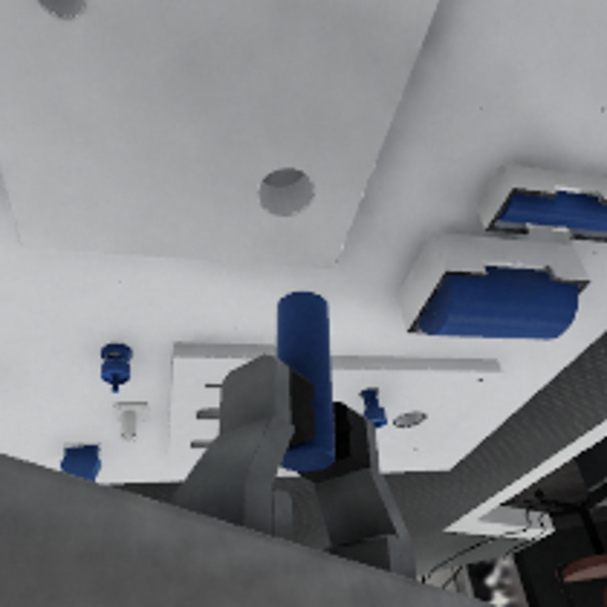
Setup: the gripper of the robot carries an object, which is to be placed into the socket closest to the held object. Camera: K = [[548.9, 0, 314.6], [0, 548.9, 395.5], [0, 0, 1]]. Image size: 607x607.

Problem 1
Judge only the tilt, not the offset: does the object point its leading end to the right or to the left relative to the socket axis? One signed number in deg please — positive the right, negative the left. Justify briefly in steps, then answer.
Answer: Leading end at (302, 306)
30 mm back along its center line: (303, 395)
If it were straight, that would be at (317, 394)
The difference has a component of 13.4 px to the left
At about 3.73 px/mm, that's 13.4 / 3.73 = 3.6 mm
Its tail end leans asin(3.6 / 30) = 7° that way, so its leading end points to the right
Answer: 7
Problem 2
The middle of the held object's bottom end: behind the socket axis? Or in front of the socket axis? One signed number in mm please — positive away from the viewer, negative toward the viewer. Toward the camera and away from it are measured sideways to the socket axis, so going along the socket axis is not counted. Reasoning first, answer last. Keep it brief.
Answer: Leading end at (302, 306), socket at (286, 194)
Gap along the axis ≈ 34.9 mm
Pushed straight in, it lands at (288, 223)
Its miss has a component of 29.1 px away from the viewer
Scale that way ≈ 2.49 px/mm
Offset = 29.1 / 2.49 = 11.7 mm
Answer: 11.7
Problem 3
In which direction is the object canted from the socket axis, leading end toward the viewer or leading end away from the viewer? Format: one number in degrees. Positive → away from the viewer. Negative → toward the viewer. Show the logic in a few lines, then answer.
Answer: If it were straight, the object would be seen about 51° from end-on
It's seen about 51° from end-on
Its tail end leans 51 - 51 = 0°
Answer: 0
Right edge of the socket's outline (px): (314, 189)
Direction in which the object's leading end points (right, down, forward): [-0.02, -0.87, 0.50]
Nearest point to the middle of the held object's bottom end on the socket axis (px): (301, 280)
